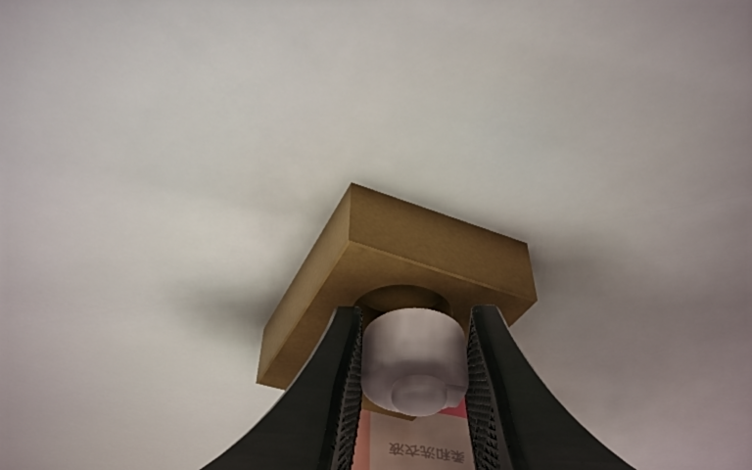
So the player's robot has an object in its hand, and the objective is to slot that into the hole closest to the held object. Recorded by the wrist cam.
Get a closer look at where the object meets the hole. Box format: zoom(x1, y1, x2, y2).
zoom(300, 190, 570, 460)
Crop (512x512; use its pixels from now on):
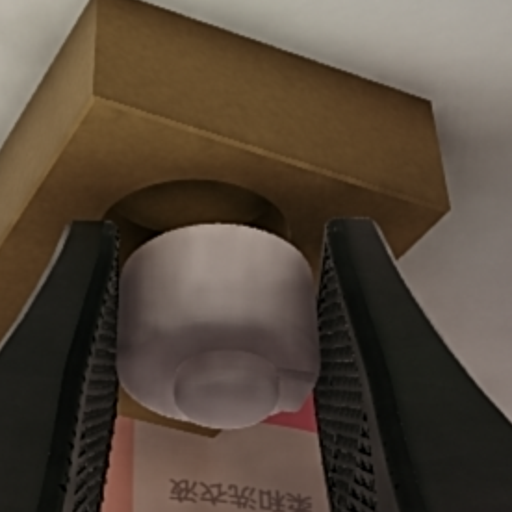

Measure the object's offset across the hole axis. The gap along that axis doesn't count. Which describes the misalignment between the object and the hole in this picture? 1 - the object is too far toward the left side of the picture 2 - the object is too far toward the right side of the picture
2

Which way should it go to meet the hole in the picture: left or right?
Left

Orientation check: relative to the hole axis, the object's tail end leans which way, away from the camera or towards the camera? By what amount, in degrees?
Towards, 0.2 deg

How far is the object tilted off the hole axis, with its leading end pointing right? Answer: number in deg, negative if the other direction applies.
+0.4

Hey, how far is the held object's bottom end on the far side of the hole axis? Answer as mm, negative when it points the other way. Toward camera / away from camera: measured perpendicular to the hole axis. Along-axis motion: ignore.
-4

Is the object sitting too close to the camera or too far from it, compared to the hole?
Too close
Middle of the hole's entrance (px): (192, 240)
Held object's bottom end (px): (215, 278)
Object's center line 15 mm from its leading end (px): (218, 379)
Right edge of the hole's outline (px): (290, 238)
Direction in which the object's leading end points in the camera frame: [0.02, -0.73, 0.69]
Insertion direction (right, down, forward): [0.01, -0.73, 0.68]
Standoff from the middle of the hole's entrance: 10 mm
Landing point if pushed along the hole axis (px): (214, 220)
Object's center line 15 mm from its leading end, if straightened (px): (219, 379)
